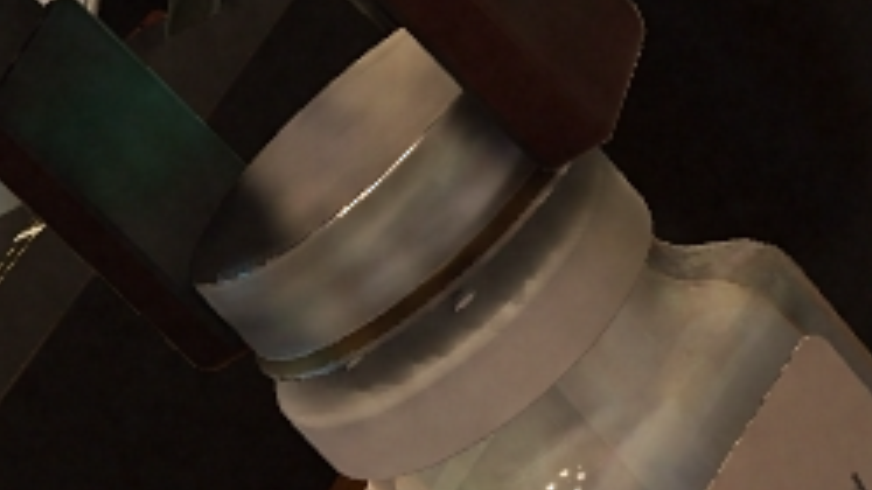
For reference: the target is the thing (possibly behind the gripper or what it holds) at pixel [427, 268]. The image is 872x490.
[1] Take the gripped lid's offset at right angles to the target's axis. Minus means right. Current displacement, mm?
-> -2.8 mm
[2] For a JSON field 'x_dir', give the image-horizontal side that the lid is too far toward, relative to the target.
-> right
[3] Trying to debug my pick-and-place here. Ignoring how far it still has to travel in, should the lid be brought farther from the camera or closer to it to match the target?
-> Closer
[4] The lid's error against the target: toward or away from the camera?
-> Away
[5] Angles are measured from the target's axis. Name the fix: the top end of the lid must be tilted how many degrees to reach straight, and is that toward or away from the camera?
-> 4 degrees toward the camera
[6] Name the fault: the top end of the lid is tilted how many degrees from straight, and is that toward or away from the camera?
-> 4 degrees away from the camera
